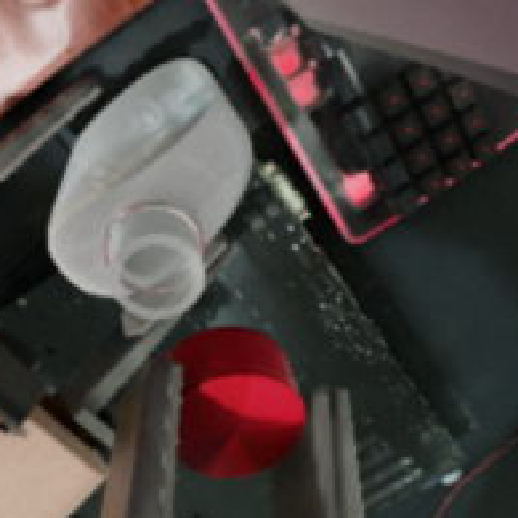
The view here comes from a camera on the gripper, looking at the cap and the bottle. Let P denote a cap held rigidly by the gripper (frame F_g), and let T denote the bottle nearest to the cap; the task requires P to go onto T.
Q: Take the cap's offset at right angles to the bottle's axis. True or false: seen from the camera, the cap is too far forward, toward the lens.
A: False
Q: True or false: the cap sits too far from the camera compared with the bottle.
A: True
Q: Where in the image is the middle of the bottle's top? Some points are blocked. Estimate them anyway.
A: [157, 278]
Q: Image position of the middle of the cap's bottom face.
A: [224, 381]
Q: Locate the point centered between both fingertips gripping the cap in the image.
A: [232, 399]
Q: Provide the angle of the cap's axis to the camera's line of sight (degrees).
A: 38 degrees
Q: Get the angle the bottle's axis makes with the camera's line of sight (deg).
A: 28 degrees
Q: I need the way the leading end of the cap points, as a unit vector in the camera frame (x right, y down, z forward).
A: [-0.20, -0.28, 0.94]
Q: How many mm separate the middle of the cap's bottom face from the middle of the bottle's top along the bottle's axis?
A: 29 mm
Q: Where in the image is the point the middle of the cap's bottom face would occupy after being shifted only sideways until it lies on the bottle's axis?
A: [164, 339]
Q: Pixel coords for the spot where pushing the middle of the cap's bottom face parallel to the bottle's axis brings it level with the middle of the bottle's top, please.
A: [207, 317]
